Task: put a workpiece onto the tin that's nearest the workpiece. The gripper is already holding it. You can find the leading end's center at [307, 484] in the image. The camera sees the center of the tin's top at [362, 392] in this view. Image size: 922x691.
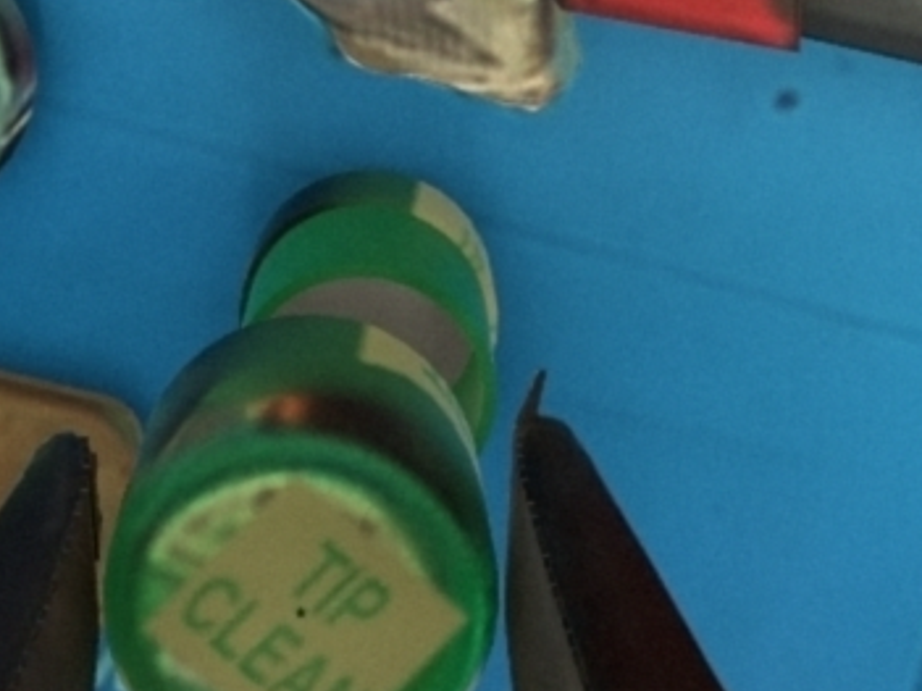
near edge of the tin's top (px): [375, 263]
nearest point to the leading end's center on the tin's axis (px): [356, 479]
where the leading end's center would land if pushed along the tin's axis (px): [318, 396]
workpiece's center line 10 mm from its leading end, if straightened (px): [296, 566]

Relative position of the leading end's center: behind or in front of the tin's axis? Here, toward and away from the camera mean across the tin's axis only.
behind

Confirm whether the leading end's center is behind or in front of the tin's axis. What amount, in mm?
1.0 mm behind

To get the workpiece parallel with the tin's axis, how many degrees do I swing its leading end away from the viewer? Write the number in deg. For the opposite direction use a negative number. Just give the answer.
-6

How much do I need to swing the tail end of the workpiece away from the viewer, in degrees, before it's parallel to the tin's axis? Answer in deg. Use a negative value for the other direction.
6
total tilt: 6°
